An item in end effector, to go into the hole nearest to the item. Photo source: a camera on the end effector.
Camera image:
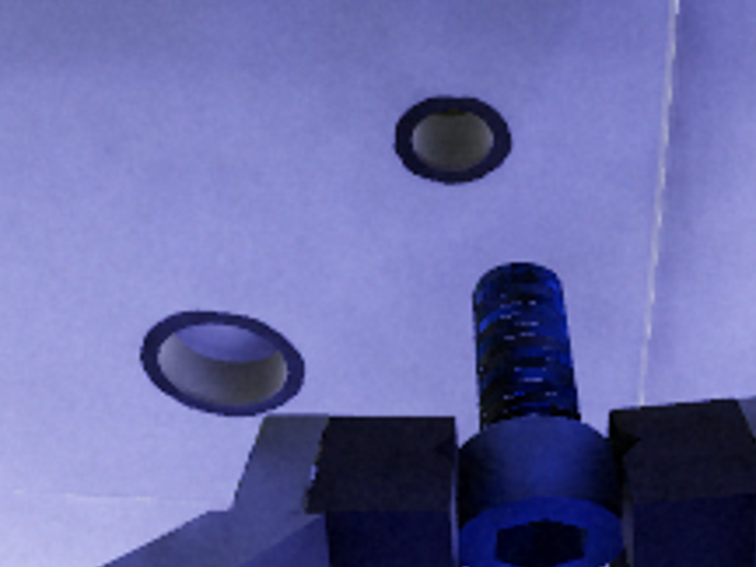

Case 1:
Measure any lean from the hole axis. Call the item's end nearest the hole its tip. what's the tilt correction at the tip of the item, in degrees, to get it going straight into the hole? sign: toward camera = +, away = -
+2°

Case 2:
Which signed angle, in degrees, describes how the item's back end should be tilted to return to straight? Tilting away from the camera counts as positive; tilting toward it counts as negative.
+2°

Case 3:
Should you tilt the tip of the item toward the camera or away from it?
toward

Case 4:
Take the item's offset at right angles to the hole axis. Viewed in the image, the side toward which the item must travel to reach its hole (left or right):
Left

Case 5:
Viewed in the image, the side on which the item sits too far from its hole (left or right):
Right

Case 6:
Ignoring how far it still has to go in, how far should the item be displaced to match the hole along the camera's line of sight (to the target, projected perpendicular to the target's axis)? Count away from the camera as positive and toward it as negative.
+3.4 mm

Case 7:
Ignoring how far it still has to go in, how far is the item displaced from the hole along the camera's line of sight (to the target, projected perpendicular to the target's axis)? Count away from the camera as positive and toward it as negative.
-3.4 mm
